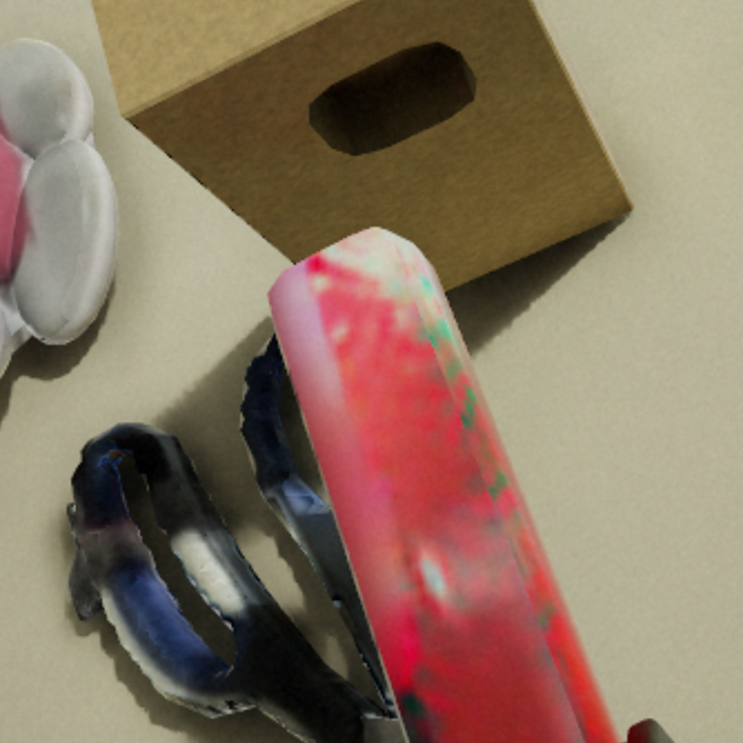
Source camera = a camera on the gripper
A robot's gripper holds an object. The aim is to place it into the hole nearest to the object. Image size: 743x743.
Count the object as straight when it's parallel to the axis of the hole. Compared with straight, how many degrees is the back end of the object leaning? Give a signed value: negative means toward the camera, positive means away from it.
-6°

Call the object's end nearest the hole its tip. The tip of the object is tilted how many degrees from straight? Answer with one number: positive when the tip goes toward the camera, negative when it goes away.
-6°

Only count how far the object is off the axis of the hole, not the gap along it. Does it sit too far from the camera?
Yes.

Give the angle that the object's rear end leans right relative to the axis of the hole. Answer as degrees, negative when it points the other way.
2
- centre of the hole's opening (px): (393, 101)
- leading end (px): (343, 265)
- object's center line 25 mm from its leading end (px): (399, 422)
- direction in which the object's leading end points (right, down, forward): [-0.26, -0.83, 0.49]
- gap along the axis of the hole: 21.0 mm
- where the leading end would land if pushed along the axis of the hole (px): (303, 138)
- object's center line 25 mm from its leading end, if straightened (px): (396, 431)
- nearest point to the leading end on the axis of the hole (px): (438, 229)
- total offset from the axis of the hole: 13.7 mm
